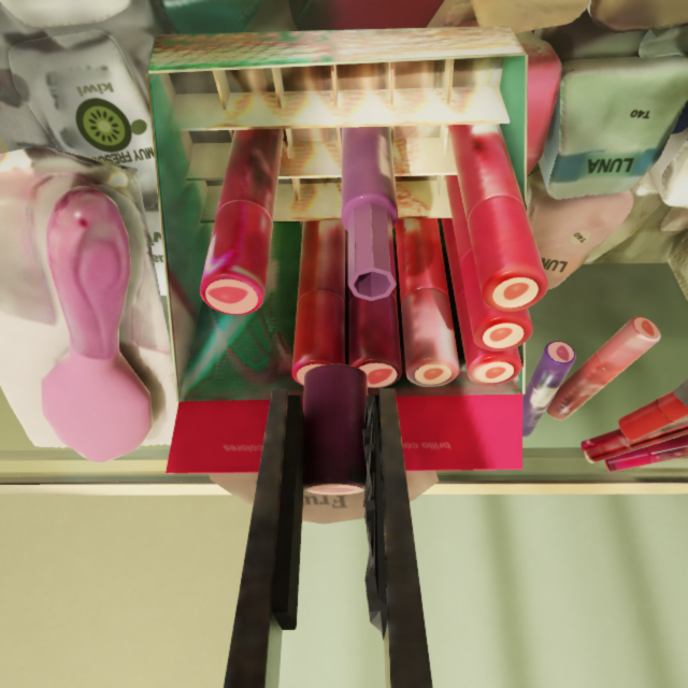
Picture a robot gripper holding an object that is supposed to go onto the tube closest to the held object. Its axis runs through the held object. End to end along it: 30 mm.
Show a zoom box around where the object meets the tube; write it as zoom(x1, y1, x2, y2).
zoom(220, 200, 520, 500)
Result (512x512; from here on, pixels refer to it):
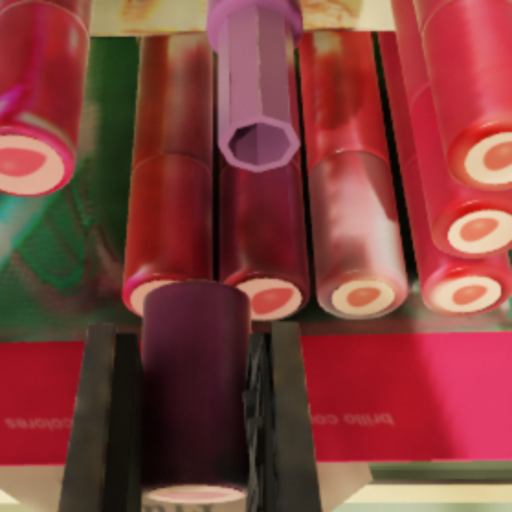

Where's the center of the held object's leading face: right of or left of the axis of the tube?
Left

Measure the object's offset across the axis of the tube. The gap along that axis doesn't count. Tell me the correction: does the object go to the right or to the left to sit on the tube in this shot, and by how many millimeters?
To the right, 10 millimeters

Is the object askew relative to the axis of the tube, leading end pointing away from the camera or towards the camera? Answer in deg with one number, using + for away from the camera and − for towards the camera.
-12

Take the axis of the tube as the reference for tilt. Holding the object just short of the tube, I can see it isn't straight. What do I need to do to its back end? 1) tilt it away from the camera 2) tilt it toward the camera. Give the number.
2

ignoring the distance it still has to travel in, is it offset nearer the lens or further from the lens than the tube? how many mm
further from the lens, 15 mm

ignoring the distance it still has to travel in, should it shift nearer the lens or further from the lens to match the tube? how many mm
nearer the lens, 15 mm
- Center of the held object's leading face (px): (197, 300)
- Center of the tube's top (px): (259, 144)
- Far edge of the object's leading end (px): (198, 319)
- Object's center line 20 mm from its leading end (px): (196, 425)
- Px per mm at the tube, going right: 6.4
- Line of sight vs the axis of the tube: 47 deg
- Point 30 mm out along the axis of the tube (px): (265, 304)
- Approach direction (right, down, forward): [0.00, -0.80, 0.60]
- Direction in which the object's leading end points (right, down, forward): [0.00, -0.90, 0.43]
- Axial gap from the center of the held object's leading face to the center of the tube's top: 19 mm
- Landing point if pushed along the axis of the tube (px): (198, 206)
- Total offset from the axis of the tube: 18 mm
